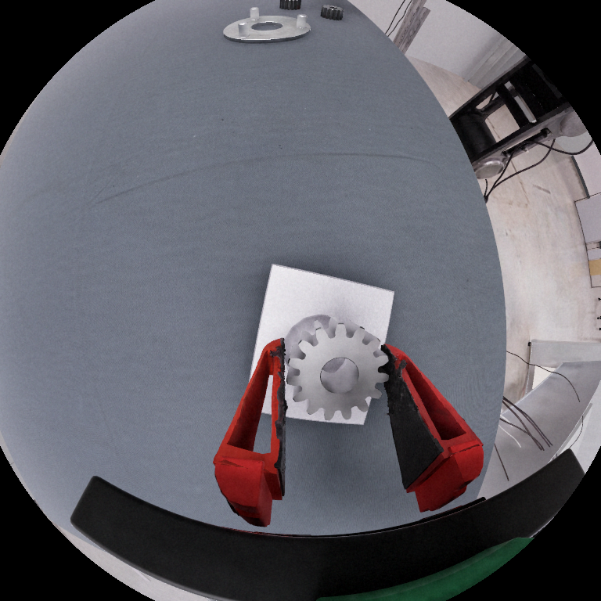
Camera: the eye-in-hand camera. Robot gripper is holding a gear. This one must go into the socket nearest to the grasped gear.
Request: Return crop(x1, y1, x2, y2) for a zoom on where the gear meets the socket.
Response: crop(270, 290, 400, 420)
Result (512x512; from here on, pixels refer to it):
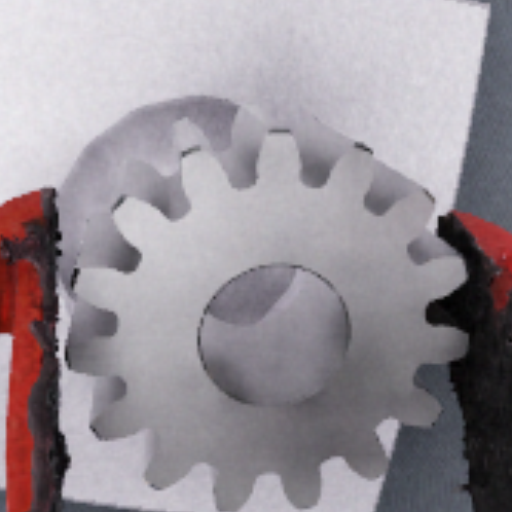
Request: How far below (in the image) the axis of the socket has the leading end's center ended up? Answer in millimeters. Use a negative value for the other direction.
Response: -1.0
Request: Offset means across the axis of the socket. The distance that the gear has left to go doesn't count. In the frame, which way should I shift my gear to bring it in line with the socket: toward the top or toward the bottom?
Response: bottom
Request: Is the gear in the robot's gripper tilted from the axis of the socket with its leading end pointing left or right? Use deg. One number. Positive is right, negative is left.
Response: +6.4
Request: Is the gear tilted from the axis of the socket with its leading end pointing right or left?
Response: Right
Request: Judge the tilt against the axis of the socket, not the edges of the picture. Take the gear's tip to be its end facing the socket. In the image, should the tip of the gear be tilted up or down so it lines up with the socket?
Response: down
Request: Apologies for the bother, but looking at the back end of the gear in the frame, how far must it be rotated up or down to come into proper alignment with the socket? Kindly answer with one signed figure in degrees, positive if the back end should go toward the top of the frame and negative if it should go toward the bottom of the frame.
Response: +3.0°
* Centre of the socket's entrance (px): x=196, y=242
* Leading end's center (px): x=246, y=269
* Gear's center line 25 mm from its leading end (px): x=274, y=335
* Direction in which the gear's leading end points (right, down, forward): [0.02, -0.02, 1.00]
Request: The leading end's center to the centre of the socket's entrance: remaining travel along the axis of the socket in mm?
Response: Can't tell exactly from nearly end-on: about 15 to 30 mm. A look from the side would settle it.
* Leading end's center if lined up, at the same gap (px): x=229, y=278
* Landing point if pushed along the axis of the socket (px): x=210, y=235
